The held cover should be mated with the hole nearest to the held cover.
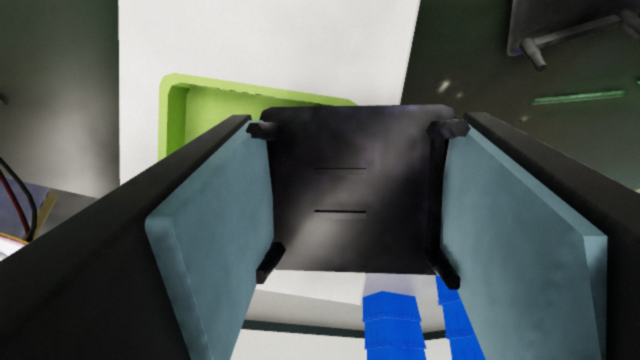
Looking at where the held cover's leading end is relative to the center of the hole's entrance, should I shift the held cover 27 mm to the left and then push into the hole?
No. Tilt the held cover's back end 3 degrees to the right and 5 degrees toward the bottom of the picture, pivoting on its leading end. Roll it 9 degrees clockwise, as seen from its back end. Then make that move, and guide it straight in.

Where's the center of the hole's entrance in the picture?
(252, 175)

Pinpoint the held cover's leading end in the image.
(353, 190)

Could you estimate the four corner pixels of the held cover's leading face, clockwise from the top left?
(260, 108), (452, 104), (444, 270), (266, 265)

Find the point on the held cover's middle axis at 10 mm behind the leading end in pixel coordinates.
(353, 198)

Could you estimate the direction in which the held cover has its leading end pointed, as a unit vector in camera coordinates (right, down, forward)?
[0.10, -0.14, 0.99]

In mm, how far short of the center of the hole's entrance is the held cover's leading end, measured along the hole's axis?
11 mm

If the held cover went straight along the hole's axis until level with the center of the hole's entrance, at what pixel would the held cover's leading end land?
(350, 180)

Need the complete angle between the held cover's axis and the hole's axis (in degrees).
6
